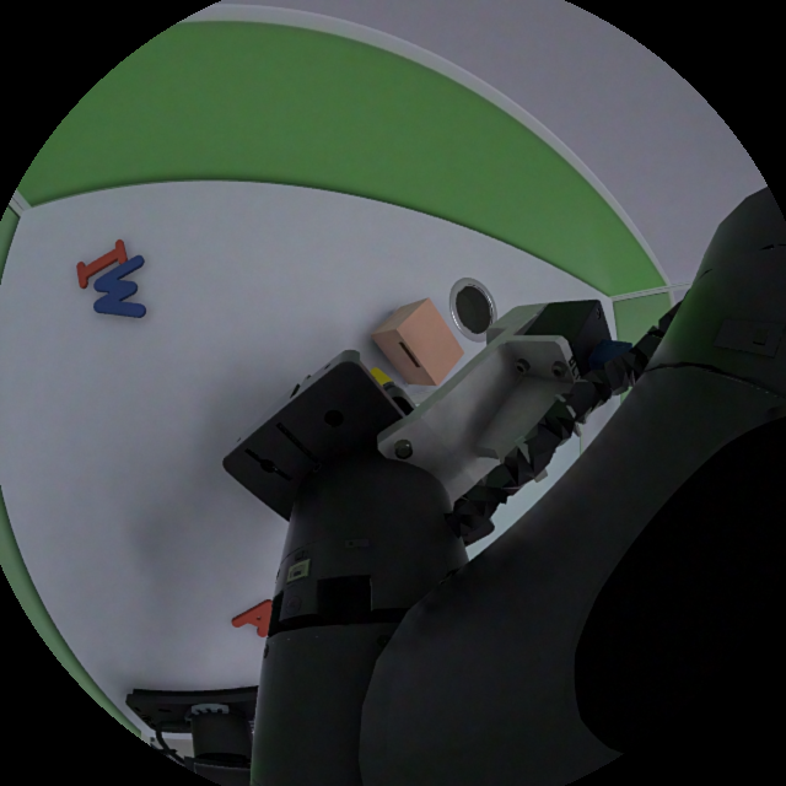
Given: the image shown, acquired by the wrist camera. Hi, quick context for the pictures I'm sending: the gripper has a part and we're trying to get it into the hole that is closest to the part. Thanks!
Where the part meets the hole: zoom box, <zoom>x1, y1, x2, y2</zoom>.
<zoom>330, 300, 460, 430</zoom>
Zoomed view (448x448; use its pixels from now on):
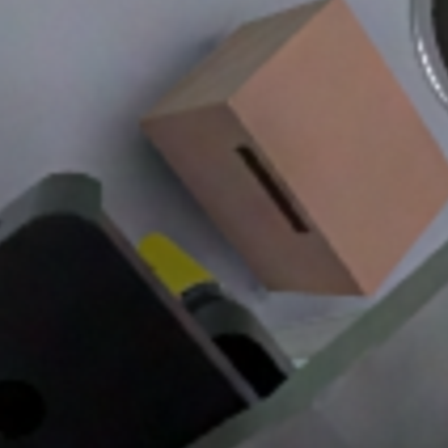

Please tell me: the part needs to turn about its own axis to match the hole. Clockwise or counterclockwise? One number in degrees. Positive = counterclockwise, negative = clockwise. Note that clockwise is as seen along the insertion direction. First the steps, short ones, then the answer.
Across its leading end, its midline runs from (157, 230) to (237, 300)
Matched to the hole, that would run from (166, 225) to (228, 303)
So it's rolled about 27° counterclockwise
Answer: -27

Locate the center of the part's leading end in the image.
(197, 265)

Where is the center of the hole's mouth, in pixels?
(273, 190)

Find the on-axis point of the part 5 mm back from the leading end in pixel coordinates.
(181, 282)

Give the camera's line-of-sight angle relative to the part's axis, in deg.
68 degrees

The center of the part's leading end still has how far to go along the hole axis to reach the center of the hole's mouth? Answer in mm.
23.7 mm

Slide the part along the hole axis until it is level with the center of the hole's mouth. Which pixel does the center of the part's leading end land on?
(269, 188)
